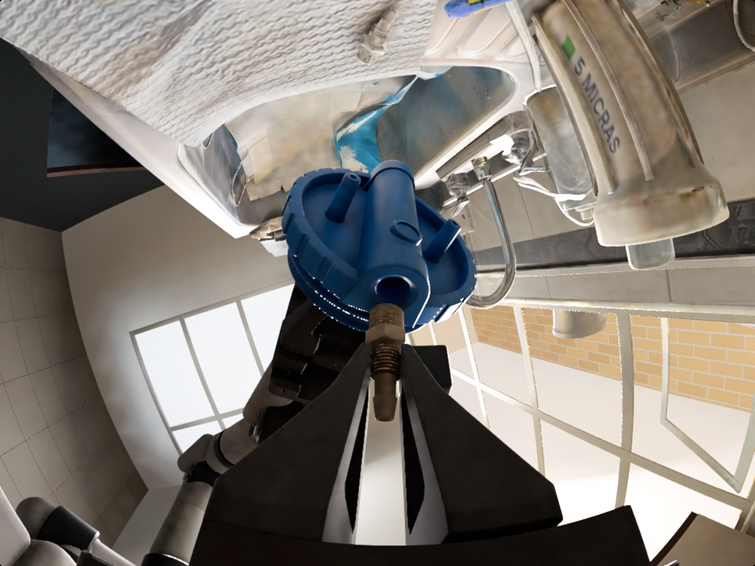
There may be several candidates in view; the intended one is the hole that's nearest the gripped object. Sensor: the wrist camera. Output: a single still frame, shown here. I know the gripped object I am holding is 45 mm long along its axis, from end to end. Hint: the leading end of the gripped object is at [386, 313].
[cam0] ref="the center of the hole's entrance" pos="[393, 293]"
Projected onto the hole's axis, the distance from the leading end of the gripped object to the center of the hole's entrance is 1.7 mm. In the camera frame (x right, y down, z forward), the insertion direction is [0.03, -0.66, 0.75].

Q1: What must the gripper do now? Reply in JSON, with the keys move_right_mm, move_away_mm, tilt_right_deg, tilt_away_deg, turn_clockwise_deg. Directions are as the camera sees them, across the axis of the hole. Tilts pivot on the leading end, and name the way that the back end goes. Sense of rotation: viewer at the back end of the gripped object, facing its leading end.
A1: {"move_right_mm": 2.5, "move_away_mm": -9.1, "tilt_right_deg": 0, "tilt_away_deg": -3, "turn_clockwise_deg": 0}
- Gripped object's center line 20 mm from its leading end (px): [385, 355]
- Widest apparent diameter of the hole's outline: 45 px
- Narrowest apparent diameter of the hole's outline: 33 px
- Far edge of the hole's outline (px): [392, 309]
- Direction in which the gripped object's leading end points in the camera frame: [0.03, -0.70, 0.71]
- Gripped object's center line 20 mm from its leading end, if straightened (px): [385, 353]
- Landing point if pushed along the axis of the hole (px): [386, 310]
